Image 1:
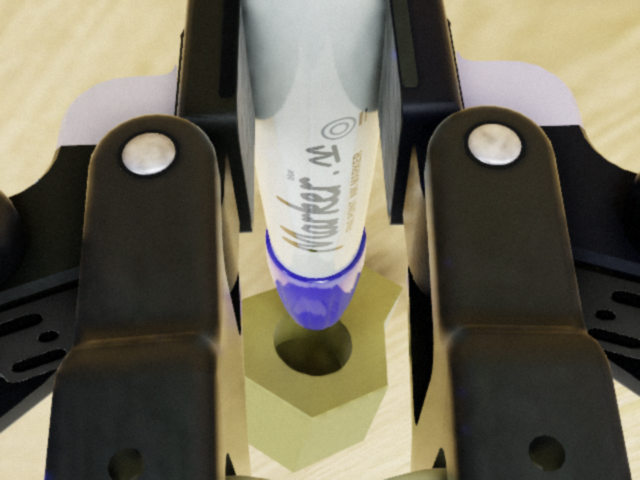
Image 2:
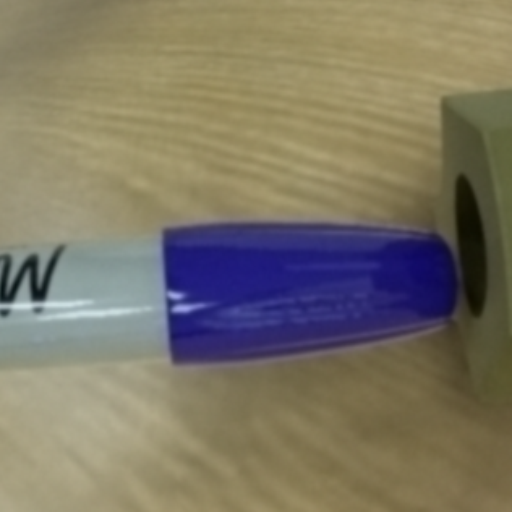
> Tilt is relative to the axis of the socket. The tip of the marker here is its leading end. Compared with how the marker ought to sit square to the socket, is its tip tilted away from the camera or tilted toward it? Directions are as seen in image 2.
Away from the camera
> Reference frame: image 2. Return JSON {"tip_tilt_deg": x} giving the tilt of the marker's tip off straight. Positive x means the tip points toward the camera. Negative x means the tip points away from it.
{"tip_tilt_deg": -21}
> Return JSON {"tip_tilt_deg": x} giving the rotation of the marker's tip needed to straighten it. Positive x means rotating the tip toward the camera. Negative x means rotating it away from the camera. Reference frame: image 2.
{"tip_tilt_deg": 21}
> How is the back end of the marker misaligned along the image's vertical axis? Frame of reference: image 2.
Tilted up
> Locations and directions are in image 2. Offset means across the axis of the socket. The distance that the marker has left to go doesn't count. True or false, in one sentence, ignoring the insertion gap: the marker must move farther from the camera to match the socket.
False, it must not move farther from the camera.
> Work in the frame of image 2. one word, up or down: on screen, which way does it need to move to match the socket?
up
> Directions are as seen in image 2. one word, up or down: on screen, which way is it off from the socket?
down
